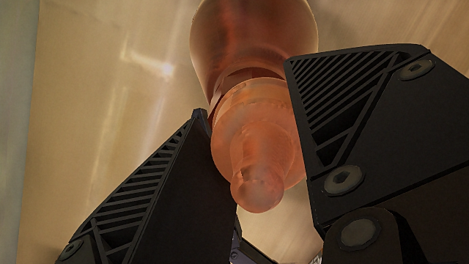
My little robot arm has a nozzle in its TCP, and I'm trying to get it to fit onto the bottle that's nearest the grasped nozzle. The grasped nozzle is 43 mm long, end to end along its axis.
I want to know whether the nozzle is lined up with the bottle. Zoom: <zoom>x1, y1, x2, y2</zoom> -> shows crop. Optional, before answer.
<zoom>160, 30, 380, 250</zoom>
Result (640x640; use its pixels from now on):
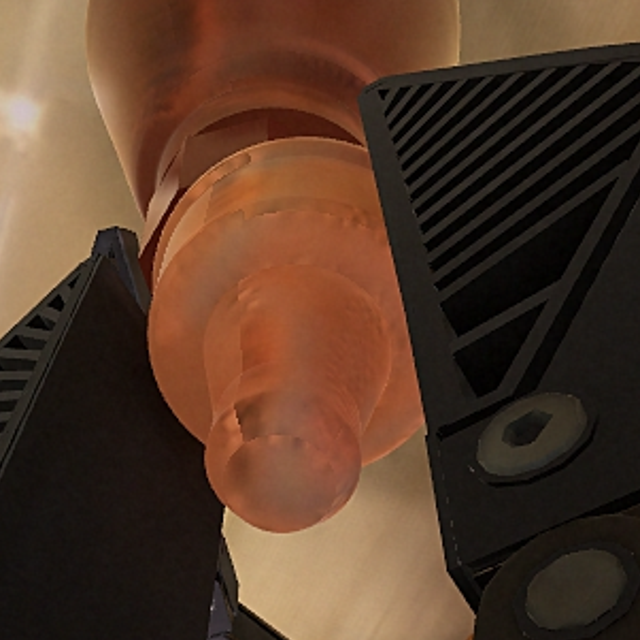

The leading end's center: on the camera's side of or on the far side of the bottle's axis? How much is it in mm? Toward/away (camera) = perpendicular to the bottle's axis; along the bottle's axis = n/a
0 mm

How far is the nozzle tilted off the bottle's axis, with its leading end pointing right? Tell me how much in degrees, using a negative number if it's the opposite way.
4

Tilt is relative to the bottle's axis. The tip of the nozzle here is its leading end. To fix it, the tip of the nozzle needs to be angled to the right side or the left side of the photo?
It needs to be angled to the left side.

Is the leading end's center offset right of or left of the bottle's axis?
right

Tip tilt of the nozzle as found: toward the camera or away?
As found, the tip is tilted 9° away from the camera.

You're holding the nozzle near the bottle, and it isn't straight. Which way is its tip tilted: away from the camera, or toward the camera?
away

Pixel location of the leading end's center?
(306, 283)

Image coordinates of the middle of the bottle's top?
(252, 272)

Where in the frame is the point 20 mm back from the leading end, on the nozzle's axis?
(298, 362)

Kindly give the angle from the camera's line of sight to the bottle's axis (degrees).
29

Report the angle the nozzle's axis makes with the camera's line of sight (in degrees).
21

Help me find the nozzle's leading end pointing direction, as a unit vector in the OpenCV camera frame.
[0.11, -0.37, 0.92]

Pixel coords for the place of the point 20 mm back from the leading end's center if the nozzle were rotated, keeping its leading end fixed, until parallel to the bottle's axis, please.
(312, 391)

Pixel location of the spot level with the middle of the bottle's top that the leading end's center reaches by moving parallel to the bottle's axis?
(305, 271)
